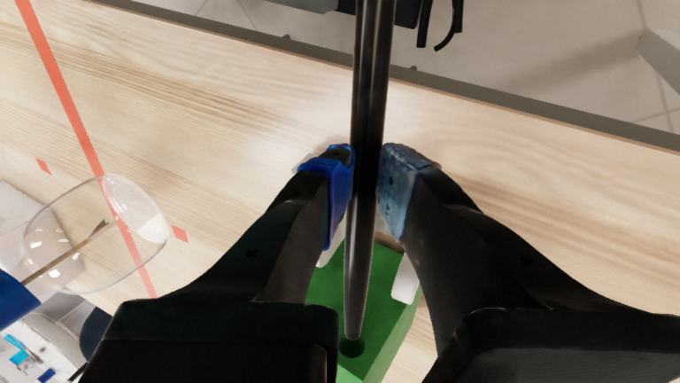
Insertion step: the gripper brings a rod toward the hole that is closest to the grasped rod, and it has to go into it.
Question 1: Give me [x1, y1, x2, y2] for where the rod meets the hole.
[300, 273, 410, 383]
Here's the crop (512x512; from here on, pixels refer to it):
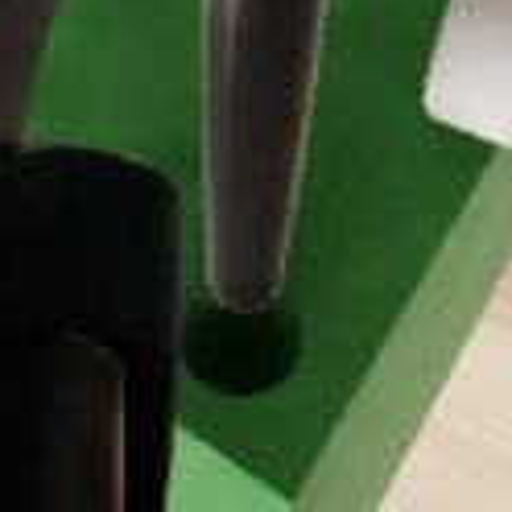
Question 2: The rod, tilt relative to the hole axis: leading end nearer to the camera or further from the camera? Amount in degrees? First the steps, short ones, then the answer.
Leading end at (243, 294)
30 mm back along its center line: (260, 59)
If it were straight, that would be at (261, 112)
The difference has a component of 56.5 px further from the camera
At about 9.39 px/mm, that's 56.5 / 9.39 = 6.0 mm
Its back end leans asin(6.0 / 30) = 12° that way, so its leading end points nearer to the camera
Answer: 12° nearer
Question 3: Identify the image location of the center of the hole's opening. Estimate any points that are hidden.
(239, 330)
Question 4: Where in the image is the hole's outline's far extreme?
(245, 270)
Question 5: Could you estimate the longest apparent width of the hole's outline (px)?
132
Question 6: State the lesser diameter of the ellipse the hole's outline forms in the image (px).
124
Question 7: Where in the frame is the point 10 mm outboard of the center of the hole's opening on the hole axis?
(244, 278)
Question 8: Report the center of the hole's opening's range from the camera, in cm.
17.5 cm
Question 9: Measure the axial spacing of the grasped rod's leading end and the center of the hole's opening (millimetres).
7.6
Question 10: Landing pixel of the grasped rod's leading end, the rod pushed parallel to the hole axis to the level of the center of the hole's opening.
(239, 333)
